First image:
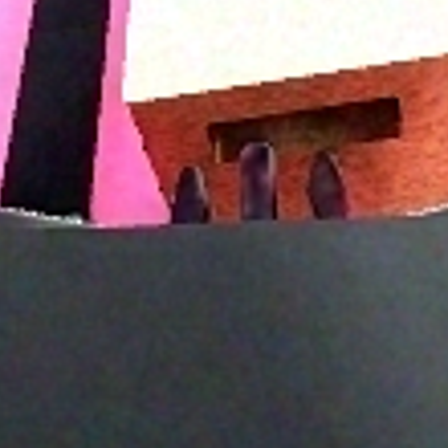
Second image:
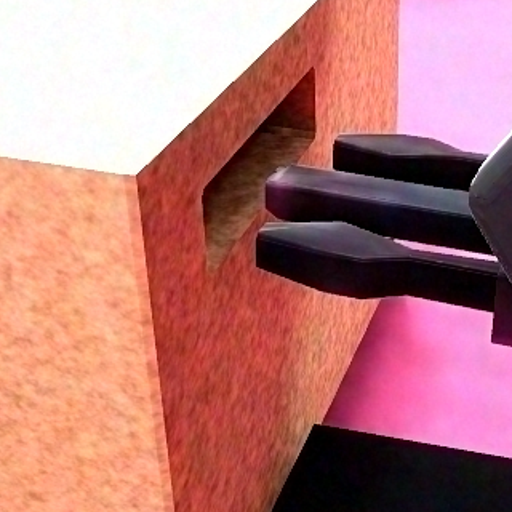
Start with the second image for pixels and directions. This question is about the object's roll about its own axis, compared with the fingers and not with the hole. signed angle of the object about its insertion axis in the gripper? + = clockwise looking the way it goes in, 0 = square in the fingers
-6.2°

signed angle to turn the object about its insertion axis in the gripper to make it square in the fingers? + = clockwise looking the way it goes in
+6.2°

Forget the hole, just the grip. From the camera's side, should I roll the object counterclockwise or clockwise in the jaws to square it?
clockwise

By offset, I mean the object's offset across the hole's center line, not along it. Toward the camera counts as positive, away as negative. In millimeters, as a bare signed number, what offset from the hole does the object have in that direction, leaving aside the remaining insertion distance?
5.7

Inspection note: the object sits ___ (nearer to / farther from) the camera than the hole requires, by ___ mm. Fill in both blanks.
Nearer to, 5.7 mm

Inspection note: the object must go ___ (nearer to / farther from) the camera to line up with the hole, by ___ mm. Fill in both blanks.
Farther from, 5.7 mm

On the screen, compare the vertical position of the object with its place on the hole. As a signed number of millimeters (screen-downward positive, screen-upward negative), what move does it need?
-2.3 mm

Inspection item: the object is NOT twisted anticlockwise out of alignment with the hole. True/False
True

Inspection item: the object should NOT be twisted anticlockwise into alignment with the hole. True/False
False
